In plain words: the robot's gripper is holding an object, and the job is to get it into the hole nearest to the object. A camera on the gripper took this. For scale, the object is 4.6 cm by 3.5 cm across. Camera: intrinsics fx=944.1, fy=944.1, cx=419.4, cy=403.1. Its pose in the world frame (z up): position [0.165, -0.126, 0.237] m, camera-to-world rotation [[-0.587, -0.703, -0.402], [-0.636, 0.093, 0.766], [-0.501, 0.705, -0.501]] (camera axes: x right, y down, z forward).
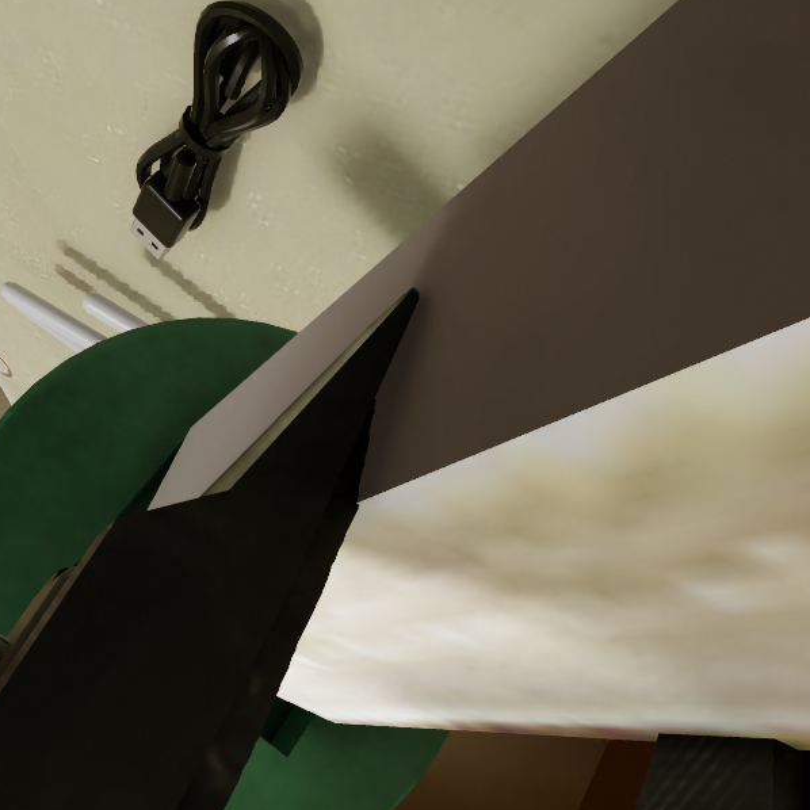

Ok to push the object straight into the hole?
Not yet. Twist the object 12° clockwise, as seen from its back end. Then guide it straight in.
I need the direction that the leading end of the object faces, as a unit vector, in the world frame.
[-0.24, 0.97, 0.00]
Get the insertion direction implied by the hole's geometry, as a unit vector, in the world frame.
[-0.23, 0.97, 0.00]
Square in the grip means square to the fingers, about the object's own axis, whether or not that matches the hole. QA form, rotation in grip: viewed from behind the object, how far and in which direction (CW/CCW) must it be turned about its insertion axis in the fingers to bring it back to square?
6° CW
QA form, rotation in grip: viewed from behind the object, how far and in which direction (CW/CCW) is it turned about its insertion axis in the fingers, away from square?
6° CCW
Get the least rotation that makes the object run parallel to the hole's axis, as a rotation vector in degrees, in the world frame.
[0, 0, 0]
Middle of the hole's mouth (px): (246, 580)
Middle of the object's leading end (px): (262, 574)
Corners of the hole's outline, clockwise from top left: (207, 412), (401, 580), (287, 757), (61, 580)
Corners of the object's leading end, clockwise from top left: (191, 427), (403, 544), (335, 723), (94, 610)
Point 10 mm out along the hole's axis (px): (264, 575)
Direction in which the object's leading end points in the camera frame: [-0.48, 0.26, 0.84]
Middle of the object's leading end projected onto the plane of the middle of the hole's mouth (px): (245, 579)
